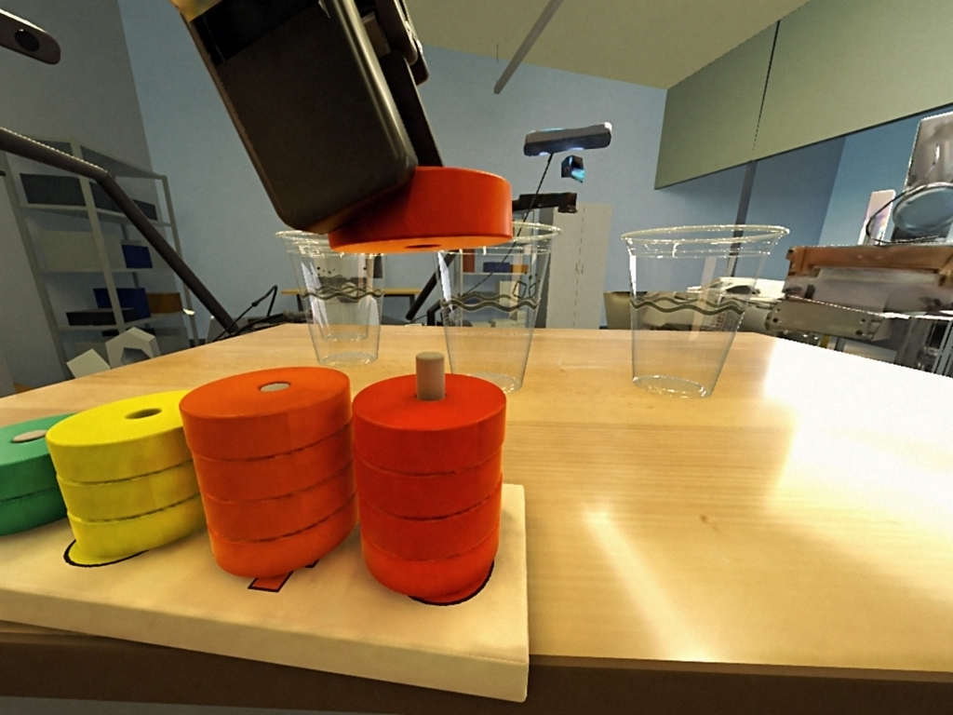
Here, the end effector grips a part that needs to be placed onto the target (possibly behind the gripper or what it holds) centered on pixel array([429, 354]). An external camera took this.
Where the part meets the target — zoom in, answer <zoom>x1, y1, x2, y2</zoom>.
<zoom>240, 110, 560, 430</zoom>
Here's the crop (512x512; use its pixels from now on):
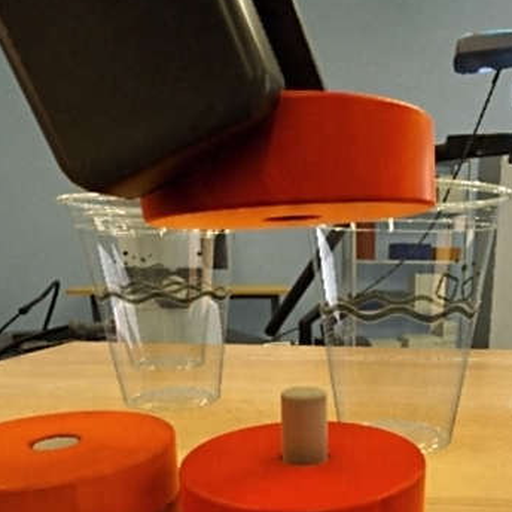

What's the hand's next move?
Swing the part's tail end 5° right, pivoting on its bottom. Move the part 0.7 mm right and 2.6 mm away from the camera. Then push it straight on.

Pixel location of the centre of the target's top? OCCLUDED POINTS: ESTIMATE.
(303, 390)

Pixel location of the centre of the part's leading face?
(295, 218)

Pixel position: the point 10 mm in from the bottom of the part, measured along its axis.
(287, 135)

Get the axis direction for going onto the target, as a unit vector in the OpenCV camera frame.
[-0.02, 0.97, 0.25]

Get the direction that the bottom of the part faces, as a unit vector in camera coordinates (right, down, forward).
[0.06, 0.97, 0.25]

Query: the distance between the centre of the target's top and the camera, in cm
8.0 cm

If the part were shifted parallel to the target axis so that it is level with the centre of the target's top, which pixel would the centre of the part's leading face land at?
(299, 395)

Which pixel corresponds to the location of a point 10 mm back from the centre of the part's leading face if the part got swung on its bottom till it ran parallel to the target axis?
(293, 135)

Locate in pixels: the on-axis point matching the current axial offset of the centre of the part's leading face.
(300, 220)
